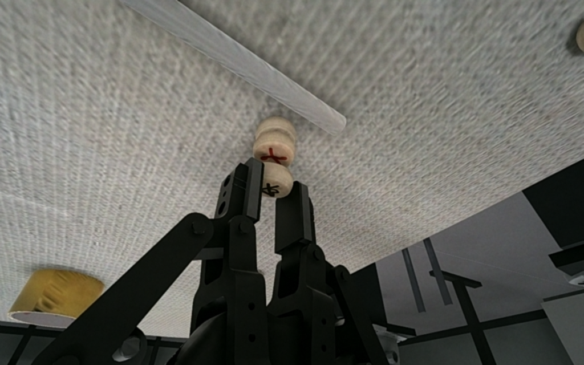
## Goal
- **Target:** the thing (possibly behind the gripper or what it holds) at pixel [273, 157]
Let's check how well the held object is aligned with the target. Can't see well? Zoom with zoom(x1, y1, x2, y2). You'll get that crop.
zoom(210, 110, 310, 210)
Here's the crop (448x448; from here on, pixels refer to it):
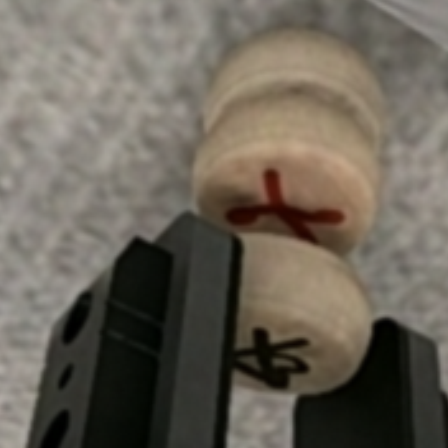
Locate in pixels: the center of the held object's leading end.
x=279, y=279
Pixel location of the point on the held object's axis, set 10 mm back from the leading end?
x=265, y=348
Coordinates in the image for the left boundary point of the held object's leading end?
x=188, y=263
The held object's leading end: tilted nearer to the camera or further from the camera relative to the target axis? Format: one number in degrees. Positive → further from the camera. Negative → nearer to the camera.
-11
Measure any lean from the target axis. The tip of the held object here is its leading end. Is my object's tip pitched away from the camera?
No.
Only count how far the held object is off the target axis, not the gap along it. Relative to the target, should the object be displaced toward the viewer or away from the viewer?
Toward the viewer
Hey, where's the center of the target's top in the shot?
x=285, y=213
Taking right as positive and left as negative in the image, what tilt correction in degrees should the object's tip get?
-7°
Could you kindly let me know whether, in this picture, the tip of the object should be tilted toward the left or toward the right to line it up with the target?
The tip should be tilted toward the left.
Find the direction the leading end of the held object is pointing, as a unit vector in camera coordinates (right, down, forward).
[0.14, -0.87, 0.48]
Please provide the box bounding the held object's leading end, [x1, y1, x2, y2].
[188, 226, 370, 325]
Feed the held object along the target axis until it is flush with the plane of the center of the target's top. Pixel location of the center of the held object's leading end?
x=282, y=230
